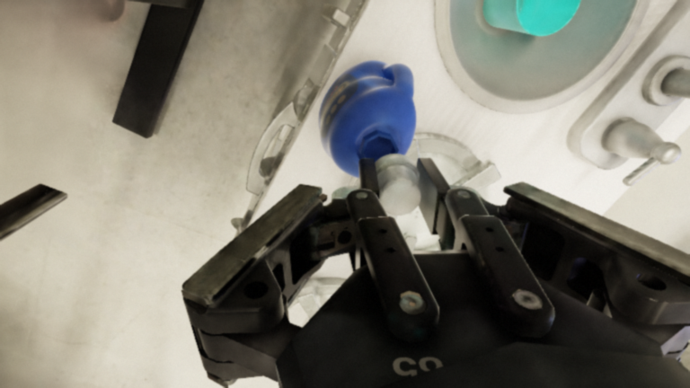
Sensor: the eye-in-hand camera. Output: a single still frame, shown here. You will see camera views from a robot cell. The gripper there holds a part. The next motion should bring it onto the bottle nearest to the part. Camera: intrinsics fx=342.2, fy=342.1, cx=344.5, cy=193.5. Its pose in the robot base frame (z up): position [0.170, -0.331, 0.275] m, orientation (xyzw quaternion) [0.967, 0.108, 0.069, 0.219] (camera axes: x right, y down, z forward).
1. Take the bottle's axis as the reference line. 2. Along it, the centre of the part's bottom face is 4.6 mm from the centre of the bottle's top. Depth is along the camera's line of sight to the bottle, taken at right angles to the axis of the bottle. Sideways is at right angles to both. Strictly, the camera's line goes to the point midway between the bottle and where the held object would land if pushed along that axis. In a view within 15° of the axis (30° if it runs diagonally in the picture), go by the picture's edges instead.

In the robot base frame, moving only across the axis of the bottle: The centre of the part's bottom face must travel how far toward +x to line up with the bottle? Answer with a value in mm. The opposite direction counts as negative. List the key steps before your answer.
Move to the right ≈ -0.7 mm, along [0.73, 0.68, 0.00]
Move away from the viewer ≈ -12.6 mm, along [0.68, -0.73, 0.00]
x: -0.7 × 0.73 + -12.6 × 0.68 = -9.1 mm
Final answer: -9.1

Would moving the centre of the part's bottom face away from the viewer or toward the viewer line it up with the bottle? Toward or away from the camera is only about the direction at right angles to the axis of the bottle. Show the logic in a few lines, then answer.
Leading end at (393,174), bottle at (379,152)
Gap along the axis ≈ 4.6 mm
Pushed straight on, it lands at (391,171)
Its miss has a component of 22.3 px away from the viewer
Scale that way ≈ 1.77 px/mm
Offset = 22.3 / 1.77 = 12.6 mm
Final answer: toward

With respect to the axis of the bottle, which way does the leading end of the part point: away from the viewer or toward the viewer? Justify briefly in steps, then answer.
If it were straight, the part would be seen about 26° from end-on
It's seen about 30° from end-on
Its back end leans 30 - 26 = 4° away from the viewer, so its leading end points toward the viewer
Final answer: toward

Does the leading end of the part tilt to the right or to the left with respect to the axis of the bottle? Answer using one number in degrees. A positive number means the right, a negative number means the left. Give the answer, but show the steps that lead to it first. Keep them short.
Leading end at (393,174)
20 mm back along its center line: (399,195)
If it were straight, that would be at (402,191)
The difference has a component of 4.3 px to the left
At about 2.19 px/mm, that's 4.3 / 2.19 = 2.0 mm
Its back end leans asin(2.0 / 20) = 6° that way, so its leading end points to the right
Final answer: 6

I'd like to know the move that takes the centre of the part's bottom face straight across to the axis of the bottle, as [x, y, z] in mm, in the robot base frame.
[-9.1, 8.7, 0.0]

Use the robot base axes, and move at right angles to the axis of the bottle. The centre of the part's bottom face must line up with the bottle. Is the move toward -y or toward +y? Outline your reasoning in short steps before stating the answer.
Move to the right ≈ -0.7 mm, along [0.73, 0.68, 0.00]
Move away from the viewer ≈ -12.6 mm, along [0.68, -0.73, 0.00]
y: -0.7 × 0.68 + -12.6 × -0.73 = 8.7 mm
Final answer: +y

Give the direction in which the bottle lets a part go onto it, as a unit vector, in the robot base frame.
[0.00, 0.00, -1.00]
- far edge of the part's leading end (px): (403,192)
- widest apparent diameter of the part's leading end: 49 px
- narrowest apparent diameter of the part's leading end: 41 px
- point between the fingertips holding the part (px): (394,176)
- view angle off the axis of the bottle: 22°
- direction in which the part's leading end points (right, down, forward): [-0.02, -0.52, 0.85]
